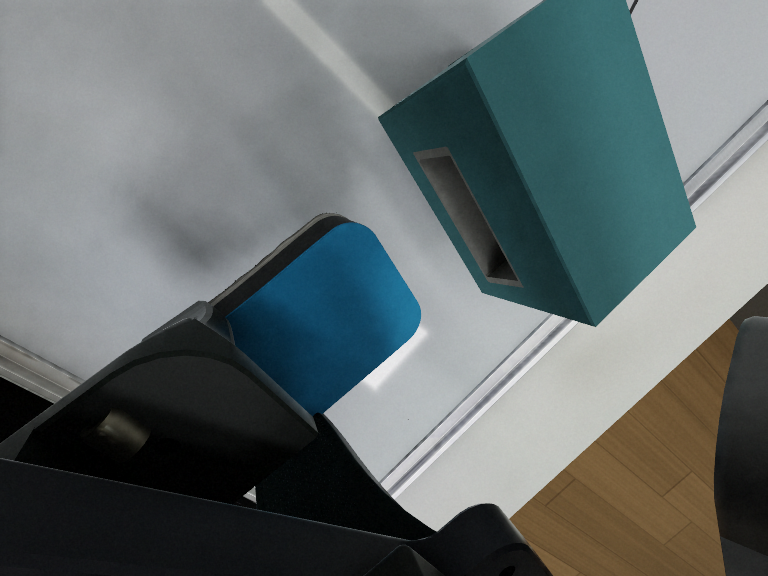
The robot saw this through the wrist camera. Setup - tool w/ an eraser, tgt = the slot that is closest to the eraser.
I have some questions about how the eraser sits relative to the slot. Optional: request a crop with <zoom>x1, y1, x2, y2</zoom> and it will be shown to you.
<zoom>150, 0, 620, 470</zoom>
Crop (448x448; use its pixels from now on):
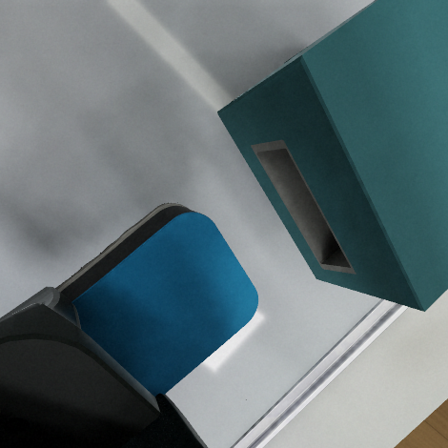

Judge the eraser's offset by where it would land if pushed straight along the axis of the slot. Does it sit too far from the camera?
No.

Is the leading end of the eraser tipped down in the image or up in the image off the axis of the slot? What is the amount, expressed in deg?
0°
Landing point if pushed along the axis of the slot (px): (294, 195)

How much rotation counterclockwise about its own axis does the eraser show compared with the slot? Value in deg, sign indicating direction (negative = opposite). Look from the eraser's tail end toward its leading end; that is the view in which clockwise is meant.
-10

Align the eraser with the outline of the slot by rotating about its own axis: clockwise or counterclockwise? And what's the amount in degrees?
Counterclockwise, 10°
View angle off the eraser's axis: 77°
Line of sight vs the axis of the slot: 64°
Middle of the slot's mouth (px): (304, 211)

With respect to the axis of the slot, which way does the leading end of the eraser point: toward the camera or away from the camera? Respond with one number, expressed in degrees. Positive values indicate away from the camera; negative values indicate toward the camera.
-1
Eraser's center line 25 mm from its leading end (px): (172, 295)
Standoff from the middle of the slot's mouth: 33.5 mm
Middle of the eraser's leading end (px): (227, 250)
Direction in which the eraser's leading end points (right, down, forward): [0.76, -0.63, 0.17]
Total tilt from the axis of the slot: 1°
